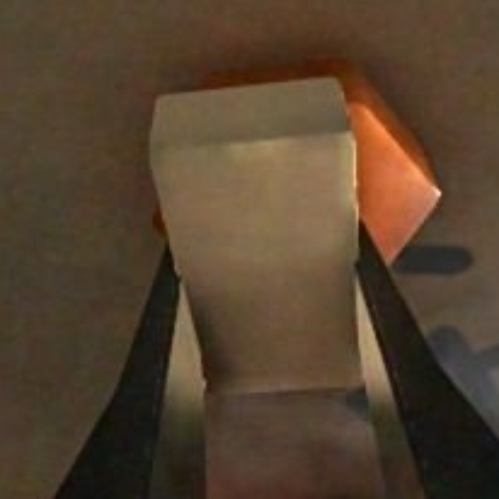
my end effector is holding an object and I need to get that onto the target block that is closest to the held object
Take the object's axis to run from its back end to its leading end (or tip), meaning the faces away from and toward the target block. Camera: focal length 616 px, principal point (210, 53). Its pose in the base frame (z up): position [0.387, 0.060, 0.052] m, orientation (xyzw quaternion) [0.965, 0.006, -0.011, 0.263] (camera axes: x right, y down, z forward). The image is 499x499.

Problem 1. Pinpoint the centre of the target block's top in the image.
(293, 212)
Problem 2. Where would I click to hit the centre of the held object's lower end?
(264, 217)
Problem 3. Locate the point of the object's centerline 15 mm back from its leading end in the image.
(269, 285)
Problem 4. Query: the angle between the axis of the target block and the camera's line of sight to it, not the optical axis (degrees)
45°
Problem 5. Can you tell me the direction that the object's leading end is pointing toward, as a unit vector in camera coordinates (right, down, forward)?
[0.02, -0.49, 0.87]
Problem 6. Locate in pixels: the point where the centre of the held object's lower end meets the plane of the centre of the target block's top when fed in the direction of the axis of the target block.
(263, 205)
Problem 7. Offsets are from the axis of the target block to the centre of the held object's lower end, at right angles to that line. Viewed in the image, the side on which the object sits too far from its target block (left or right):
Left
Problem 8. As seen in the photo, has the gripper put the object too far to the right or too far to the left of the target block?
It has put it too far to the left.
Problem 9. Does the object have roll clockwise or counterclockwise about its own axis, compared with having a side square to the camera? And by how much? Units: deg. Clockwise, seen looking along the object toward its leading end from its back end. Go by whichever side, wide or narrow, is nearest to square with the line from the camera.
Counterclockwise, 3°
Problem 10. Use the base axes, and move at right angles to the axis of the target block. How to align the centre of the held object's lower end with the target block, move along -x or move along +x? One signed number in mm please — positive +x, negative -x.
6
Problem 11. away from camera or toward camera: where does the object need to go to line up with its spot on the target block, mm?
away from camera, 2 mm
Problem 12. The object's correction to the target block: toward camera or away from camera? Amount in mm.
Away from camera, 2 mm.
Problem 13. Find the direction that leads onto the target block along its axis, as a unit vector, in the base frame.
[0.00, 0.00, -1.00]
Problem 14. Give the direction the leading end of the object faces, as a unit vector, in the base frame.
[0.00, -0.01, -1.00]
